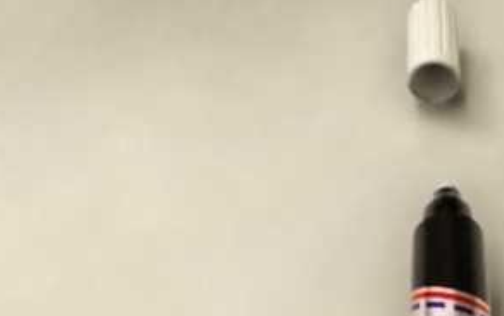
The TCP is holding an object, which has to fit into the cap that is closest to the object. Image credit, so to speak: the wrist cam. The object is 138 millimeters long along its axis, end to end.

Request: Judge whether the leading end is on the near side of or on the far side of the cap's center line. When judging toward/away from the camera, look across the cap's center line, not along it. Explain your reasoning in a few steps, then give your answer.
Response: Leading end at (446, 184), cap at (433, 82)
Gap along the axis ≈ 38.2 mm
Pushed straight in, it lands at (443, 76)
Its miss has a component of 6.1 px to the near side
Scale that way ≈ 3.22 px/mm
Offset = 6.1 / 3.22 = 1.9 mm
So: Near side
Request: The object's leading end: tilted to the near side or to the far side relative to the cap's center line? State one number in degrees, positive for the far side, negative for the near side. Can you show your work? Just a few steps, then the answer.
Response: Leading end at (446, 184)
30 mm back along its center line: (449, 267)
If it were straight, that would be at (450, 287)
The difference has a component of 18.5 px to the near side
At about 3.17 px/mm, that's 18.5 / 3.17 = 5.8 mm
Its tail end leans asin(5.8 / 30) = 11° that way, so its leading end points to the far side
So: 11
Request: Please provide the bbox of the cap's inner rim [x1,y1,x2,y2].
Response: [411, 63, 456, 100]
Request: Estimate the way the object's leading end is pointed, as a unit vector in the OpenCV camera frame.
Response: [-0.01, -0.65, 0.76]
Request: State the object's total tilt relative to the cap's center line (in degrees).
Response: 11°
